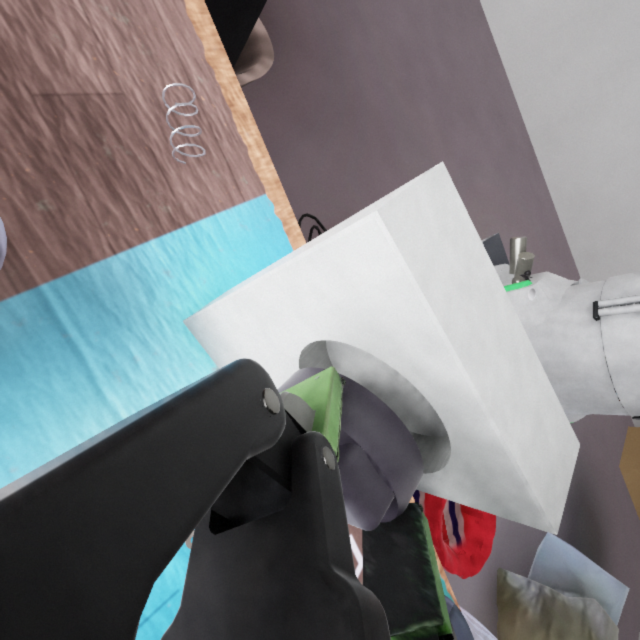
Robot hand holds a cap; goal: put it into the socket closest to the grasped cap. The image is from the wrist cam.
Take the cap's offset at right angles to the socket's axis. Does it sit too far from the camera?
Yes.

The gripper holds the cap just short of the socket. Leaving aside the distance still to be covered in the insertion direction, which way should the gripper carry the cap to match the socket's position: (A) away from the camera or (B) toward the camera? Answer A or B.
B

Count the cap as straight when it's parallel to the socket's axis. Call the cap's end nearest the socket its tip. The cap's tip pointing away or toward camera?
away

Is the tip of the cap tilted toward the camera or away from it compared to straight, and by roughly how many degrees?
Away from the camera, 4°

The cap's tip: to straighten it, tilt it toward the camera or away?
Toward, by 4°.
